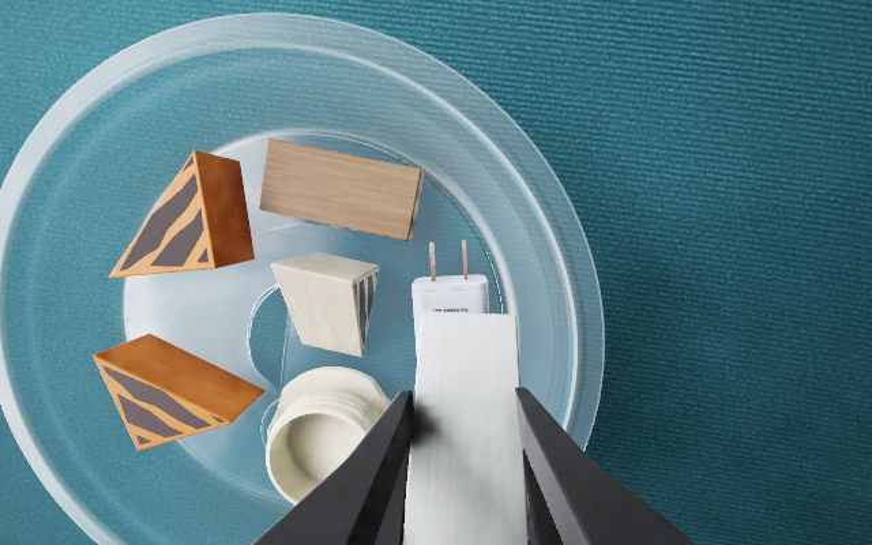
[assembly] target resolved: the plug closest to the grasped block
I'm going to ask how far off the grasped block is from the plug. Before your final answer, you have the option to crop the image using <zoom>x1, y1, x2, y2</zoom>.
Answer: <zoom>310, 230, 600, 520</zoom>
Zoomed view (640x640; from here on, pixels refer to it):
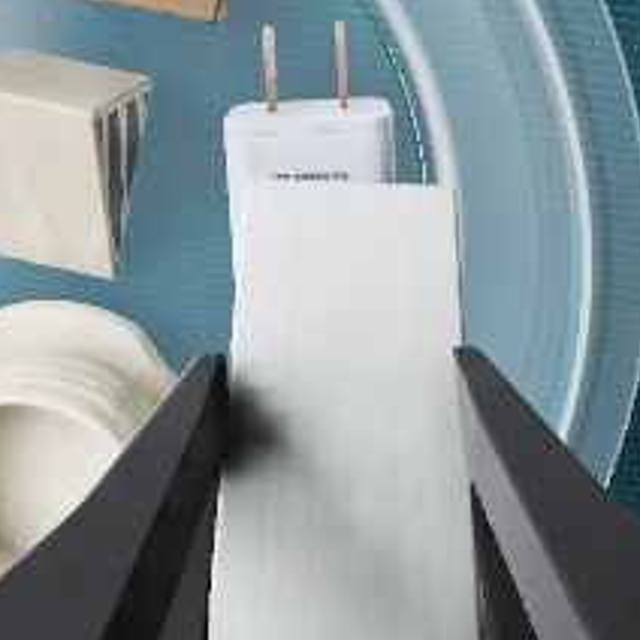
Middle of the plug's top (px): [313, 241]
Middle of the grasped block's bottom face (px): [343, 323]
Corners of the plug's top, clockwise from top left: [228, 121], [384, 113], [395, 358], [246, 362]
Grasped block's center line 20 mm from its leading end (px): [347, 406]
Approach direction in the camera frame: [0.06, -0.15, 0.99]
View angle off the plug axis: 19°
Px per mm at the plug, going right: 5.9
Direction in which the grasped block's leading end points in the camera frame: [0.05, -0.22, 0.97]
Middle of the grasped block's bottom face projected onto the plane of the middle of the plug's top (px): [340, 253]

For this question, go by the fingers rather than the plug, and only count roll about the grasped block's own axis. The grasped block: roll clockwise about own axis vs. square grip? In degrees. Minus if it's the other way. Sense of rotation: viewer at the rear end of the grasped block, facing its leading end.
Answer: 5

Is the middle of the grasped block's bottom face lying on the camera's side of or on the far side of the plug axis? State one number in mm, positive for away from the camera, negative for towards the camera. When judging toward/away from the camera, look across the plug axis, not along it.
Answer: 2.0

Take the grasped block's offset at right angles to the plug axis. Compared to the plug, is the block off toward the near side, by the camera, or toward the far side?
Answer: Toward the far side, 2.0 mm.

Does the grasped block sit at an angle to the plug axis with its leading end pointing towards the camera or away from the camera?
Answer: Towards

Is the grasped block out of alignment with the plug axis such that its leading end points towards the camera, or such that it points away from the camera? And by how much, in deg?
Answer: 4° towards

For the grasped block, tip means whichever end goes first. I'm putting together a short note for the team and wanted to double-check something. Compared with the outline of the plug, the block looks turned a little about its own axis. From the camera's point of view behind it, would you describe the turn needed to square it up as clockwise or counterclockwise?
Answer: Counterclockwise

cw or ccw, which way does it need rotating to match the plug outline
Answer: ccw

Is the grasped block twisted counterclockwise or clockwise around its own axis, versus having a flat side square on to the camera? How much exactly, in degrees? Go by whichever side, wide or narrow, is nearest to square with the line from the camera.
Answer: 5° clockwise
